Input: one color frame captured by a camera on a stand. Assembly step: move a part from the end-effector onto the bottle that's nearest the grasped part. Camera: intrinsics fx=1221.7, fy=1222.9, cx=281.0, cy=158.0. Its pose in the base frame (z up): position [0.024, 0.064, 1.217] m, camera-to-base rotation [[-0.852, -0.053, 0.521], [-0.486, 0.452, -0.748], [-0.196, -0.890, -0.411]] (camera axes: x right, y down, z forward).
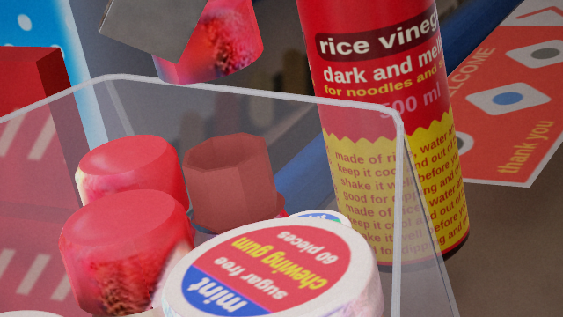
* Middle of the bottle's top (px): (223, 151)
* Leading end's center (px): (210, 61)
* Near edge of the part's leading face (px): (215, 80)
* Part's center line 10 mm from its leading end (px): (200, 27)
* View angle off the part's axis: 69.8 degrees
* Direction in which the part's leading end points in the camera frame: [0.24, 0.87, 0.43]
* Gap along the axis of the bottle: 23 mm
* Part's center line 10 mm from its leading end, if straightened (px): (202, 26)
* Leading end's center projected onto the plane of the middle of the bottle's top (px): (229, 139)
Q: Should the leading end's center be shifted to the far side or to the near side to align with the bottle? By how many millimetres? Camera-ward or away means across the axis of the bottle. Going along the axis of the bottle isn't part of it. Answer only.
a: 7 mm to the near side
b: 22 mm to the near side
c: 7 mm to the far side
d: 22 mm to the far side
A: a
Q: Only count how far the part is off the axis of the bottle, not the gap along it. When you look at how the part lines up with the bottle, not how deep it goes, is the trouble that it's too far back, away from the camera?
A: Yes
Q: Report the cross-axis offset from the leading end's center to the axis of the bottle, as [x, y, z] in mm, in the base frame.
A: [-2.6, 7.2, 0.0]
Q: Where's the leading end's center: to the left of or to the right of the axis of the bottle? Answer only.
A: Right
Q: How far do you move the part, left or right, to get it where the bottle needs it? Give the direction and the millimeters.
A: 2 mm left
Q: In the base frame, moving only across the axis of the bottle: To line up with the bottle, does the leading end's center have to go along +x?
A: No
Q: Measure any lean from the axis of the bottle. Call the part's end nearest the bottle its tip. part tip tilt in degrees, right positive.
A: 2.5
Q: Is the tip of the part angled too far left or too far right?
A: Too far right
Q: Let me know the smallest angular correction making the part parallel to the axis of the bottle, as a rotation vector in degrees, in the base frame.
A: [2, -1, 0]
